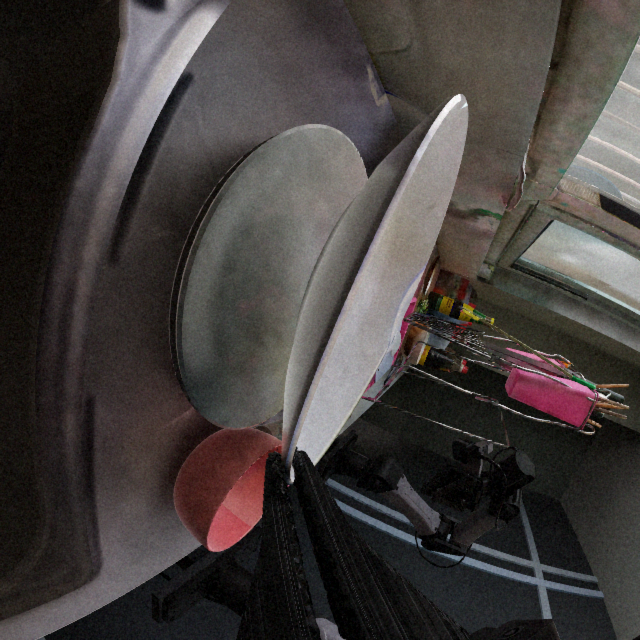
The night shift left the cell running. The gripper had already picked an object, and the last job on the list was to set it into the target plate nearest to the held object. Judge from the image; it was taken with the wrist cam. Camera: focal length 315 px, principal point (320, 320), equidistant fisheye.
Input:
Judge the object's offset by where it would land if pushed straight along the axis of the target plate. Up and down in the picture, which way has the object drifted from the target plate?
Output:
Up
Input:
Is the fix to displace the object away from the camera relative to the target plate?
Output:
Yes
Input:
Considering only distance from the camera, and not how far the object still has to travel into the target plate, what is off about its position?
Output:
It is too close to the camera
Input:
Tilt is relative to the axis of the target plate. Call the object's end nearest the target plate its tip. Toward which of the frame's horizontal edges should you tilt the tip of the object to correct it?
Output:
Toward the bottom edge
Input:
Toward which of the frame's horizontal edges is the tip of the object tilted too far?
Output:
Toward the top edge
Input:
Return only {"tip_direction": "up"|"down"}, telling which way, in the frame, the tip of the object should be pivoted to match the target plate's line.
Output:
{"tip_direction": "down"}
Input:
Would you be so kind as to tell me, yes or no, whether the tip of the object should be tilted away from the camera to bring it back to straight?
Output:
Yes
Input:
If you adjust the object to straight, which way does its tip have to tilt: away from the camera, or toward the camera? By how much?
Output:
Away from the camera, 5.3 degrees
